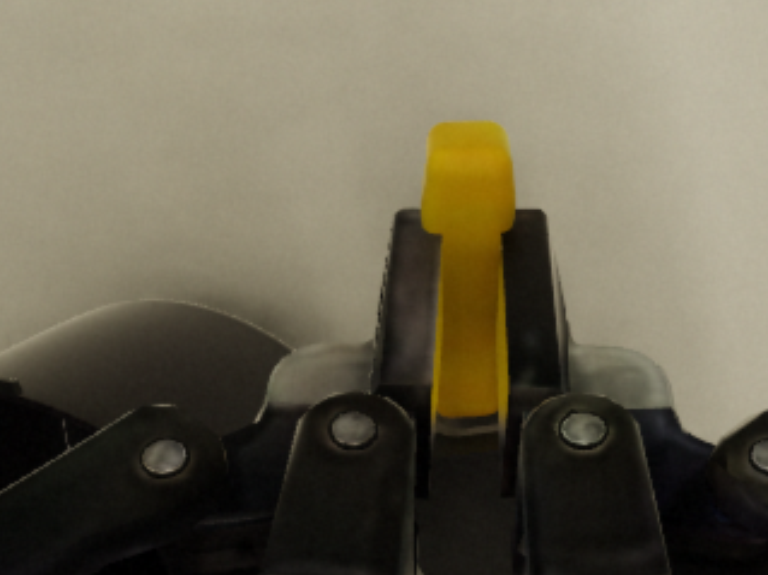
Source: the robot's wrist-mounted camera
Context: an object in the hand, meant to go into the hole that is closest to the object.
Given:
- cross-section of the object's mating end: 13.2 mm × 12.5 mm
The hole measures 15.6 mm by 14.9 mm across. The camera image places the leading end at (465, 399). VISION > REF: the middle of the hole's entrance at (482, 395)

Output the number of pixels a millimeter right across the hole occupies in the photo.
5.8

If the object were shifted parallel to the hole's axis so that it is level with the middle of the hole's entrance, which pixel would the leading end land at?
(468, 405)

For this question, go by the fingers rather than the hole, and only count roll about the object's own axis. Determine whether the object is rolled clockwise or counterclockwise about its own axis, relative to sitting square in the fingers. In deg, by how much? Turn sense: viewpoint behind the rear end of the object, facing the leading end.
Counterclockwise, 2 degrees

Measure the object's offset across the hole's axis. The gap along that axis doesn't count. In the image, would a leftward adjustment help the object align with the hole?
No

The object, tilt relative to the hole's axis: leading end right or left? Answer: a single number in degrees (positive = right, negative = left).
-13

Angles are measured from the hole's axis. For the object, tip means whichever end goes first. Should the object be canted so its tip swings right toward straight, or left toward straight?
Right

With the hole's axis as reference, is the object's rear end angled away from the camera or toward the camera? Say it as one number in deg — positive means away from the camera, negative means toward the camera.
-7

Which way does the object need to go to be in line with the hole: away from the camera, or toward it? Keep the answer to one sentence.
It needs to go away from the camera.

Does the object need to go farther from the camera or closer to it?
Farther from the camera, by 1 mm.
